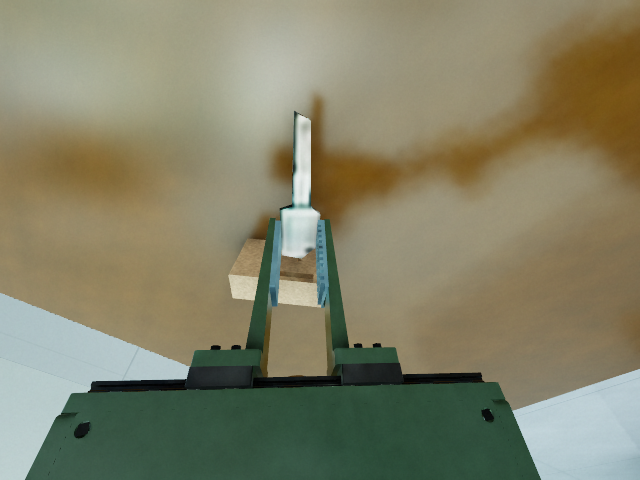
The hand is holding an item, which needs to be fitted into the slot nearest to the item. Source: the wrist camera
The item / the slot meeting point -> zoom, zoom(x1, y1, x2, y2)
zoom(230, 120, 420, 310)
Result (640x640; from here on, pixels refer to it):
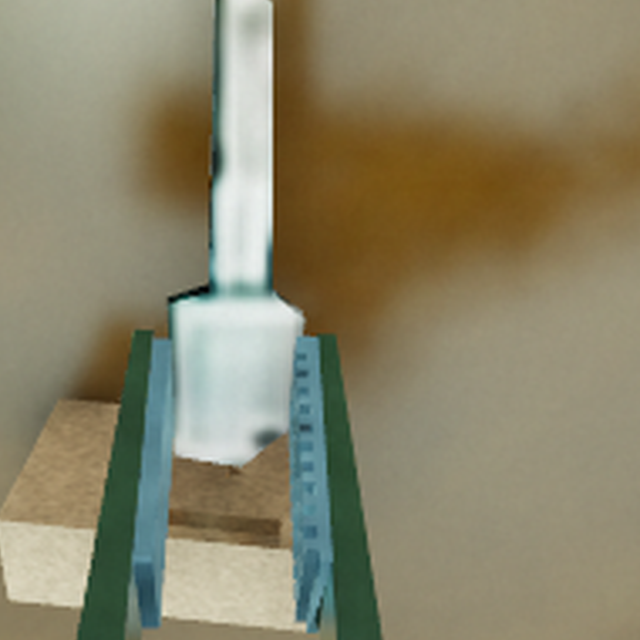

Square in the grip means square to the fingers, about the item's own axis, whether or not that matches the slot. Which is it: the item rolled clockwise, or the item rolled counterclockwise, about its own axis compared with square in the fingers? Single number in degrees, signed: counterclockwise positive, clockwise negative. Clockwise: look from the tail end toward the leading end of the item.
5.6

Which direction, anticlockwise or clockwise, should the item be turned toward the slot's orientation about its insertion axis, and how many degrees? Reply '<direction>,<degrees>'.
clockwise,13.5

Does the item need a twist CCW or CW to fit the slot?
It needs a 13.5° twist CW.
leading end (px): (231, 462)
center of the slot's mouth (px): (221, 522)
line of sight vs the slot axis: 46.5°
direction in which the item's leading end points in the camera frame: [-0.06, 0.81, 0.59]
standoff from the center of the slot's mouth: 16.8 mm
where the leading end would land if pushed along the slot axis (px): (230, 523)
